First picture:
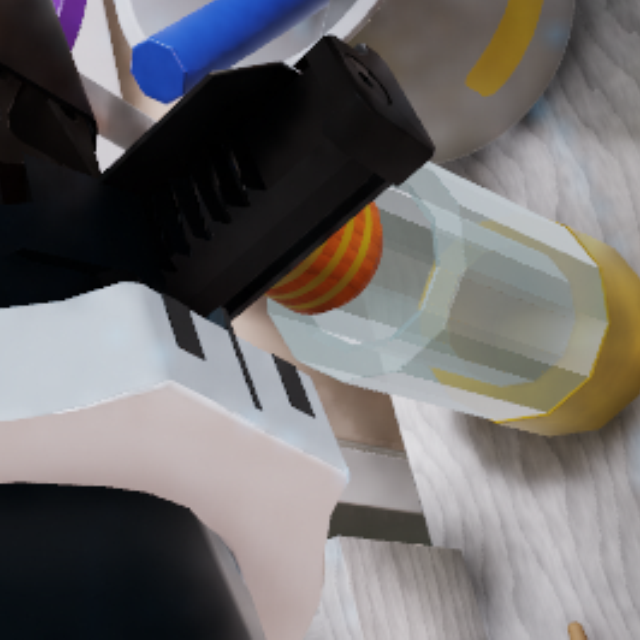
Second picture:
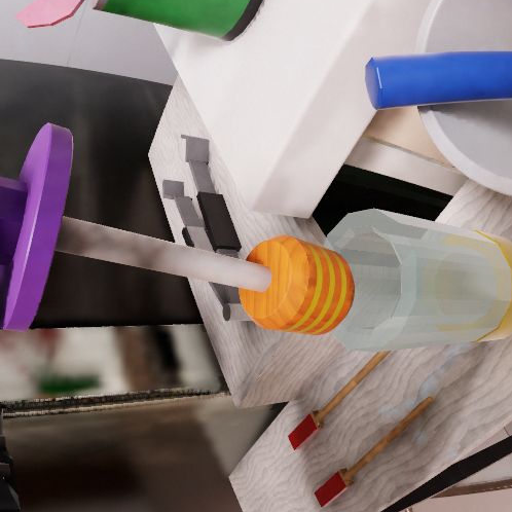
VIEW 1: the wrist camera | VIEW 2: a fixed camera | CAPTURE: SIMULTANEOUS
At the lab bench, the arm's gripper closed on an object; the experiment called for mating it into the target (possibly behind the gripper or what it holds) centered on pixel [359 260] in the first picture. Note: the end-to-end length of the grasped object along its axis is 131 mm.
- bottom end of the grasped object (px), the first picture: [337, 256]
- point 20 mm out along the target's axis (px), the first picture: [300, 238]
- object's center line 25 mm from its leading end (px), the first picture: [251, 203]
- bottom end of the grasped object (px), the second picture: [327, 293]
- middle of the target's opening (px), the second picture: [360, 280]
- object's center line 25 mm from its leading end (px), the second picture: [265, 279]
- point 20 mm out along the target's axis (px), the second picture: [312, 278]
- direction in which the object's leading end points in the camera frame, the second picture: [0.65, 0.12, 0.75]
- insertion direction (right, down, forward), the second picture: [0.76, -0.02, 0.65]
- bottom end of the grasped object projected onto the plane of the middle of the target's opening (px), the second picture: [359, 294]
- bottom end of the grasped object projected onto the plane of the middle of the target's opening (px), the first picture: [376, 270]

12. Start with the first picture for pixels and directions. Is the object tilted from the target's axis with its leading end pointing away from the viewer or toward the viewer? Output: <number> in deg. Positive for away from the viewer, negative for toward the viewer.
-8

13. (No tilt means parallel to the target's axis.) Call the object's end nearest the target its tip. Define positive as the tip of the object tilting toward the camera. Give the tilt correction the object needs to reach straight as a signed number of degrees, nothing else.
-8

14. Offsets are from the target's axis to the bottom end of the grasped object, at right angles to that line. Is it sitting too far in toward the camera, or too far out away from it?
Too far in toward the camera

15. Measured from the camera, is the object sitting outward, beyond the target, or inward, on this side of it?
Inward

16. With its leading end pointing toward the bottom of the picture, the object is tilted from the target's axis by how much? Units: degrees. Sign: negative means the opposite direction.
8
